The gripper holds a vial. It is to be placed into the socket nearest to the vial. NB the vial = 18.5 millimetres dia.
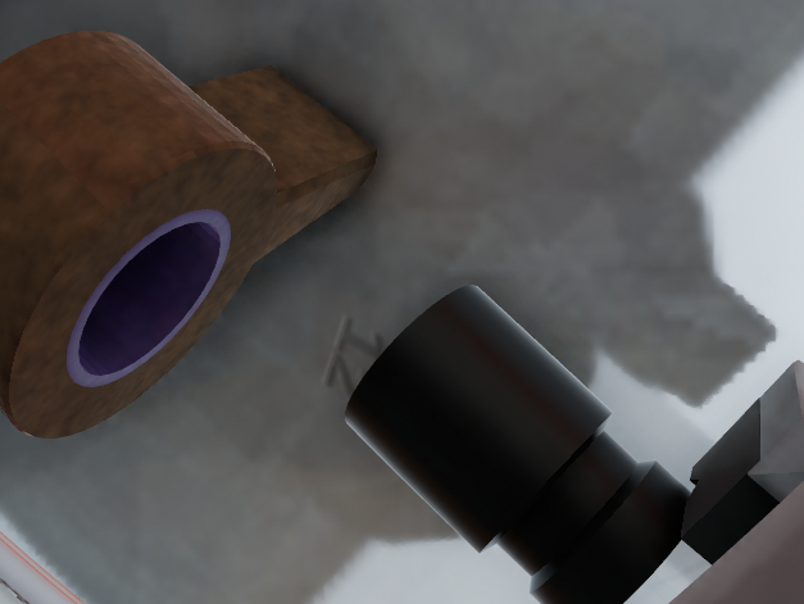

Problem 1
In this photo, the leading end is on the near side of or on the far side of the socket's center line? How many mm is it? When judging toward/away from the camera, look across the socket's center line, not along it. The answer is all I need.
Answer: 3 mm to the far side
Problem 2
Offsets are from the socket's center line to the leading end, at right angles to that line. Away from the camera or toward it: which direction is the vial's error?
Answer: Away from the camera.
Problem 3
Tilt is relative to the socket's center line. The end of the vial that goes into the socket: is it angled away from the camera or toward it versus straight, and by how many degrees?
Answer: Away from the camera, 6°
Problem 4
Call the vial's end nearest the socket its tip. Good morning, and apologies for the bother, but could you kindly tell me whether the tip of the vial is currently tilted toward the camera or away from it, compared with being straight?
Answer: Away
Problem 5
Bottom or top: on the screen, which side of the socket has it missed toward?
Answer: top
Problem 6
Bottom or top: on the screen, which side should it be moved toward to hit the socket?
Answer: bottom
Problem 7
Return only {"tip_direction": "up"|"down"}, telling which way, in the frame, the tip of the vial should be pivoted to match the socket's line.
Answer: {"tip_direction": "down"}
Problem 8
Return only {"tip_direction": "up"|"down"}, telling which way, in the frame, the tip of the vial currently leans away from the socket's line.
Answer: {"tip_direction": "up"}
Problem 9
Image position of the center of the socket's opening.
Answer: x=151, y=300
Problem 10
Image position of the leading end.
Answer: x=413, y=356
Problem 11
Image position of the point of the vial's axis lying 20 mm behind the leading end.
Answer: x=562, y=497
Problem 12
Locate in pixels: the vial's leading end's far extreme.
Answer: x=423, y=374
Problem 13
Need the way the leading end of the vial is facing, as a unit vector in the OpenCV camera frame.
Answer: [-0.73, -0.68, 0.12]
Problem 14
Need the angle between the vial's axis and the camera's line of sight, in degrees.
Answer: 76
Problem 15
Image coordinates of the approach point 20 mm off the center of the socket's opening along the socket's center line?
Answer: x=293, y=432
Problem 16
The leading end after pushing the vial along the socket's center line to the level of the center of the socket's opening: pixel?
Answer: x=244, y=210
